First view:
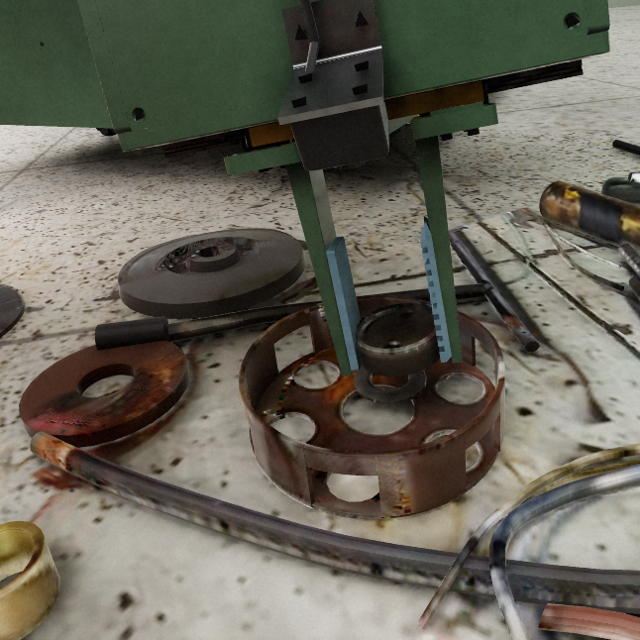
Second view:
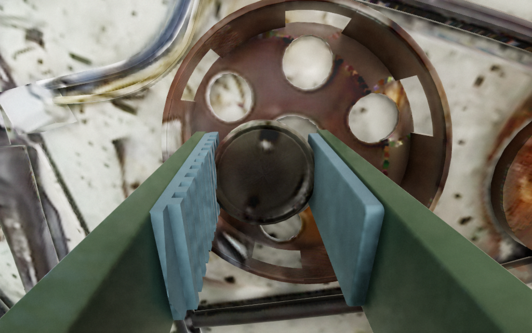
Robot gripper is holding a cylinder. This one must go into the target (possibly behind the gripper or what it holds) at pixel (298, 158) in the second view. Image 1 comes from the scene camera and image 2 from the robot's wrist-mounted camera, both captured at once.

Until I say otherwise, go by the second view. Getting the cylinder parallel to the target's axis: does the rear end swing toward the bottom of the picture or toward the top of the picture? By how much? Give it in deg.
Up, 1 deg
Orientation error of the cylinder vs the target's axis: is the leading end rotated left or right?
Left
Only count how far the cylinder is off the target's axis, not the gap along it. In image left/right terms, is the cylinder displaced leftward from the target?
Yes
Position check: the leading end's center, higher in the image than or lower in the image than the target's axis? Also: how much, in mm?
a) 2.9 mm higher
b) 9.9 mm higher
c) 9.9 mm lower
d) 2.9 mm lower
d
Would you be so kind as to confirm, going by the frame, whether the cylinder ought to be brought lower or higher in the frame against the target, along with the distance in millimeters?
Higher, 2.9 mm
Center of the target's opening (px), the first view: [369, 360]
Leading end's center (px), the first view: [402, 350]
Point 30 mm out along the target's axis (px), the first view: [364, 289]
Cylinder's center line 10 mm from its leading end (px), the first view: [397, 327]
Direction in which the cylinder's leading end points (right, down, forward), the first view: [0.21, 0.91, 0.35]
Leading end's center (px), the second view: [262, 167]
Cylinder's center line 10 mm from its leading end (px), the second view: [263, 175]
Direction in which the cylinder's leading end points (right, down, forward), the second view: [-0.04, -0.25, 0.97]
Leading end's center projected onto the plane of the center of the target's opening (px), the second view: [263, 165]
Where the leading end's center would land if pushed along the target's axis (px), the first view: [402, 355]
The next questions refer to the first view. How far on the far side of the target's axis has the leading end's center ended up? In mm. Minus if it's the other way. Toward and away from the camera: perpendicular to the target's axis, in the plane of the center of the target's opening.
1.9
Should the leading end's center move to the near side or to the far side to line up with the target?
Near side
